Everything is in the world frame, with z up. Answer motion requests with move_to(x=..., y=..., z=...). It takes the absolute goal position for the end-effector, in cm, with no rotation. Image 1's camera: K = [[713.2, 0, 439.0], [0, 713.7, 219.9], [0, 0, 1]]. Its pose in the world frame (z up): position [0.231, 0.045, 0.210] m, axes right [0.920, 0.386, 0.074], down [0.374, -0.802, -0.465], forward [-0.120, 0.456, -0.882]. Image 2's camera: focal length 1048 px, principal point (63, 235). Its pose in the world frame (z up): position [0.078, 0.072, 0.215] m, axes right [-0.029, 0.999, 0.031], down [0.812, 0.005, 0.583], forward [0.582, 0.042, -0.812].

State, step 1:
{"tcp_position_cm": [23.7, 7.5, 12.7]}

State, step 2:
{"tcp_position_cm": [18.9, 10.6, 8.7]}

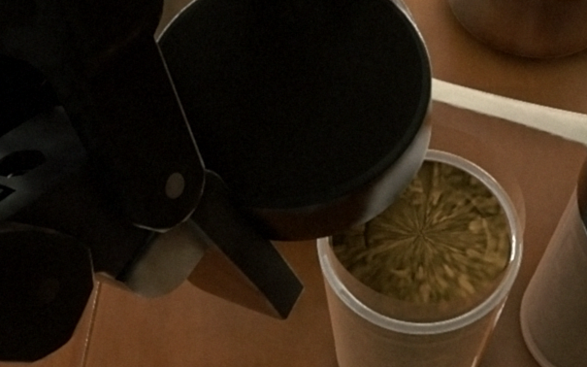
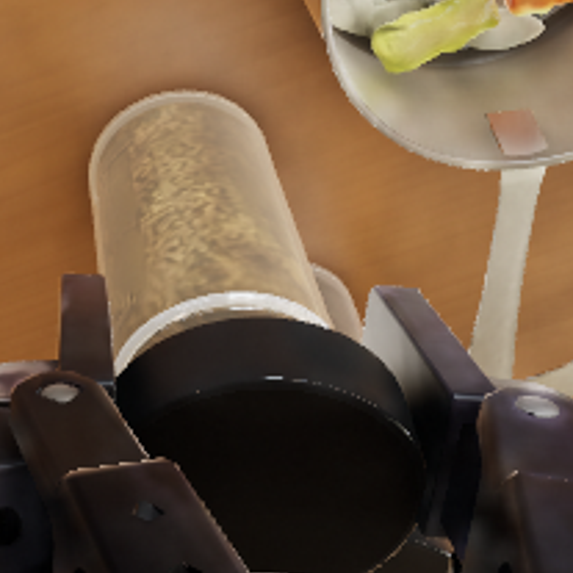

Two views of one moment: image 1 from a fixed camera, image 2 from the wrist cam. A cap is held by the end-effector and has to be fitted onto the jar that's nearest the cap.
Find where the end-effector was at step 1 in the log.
[23.7, 7.5, 12.7]

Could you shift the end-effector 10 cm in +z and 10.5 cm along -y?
move_to(x=18.9, y=0.1, z=18.7)
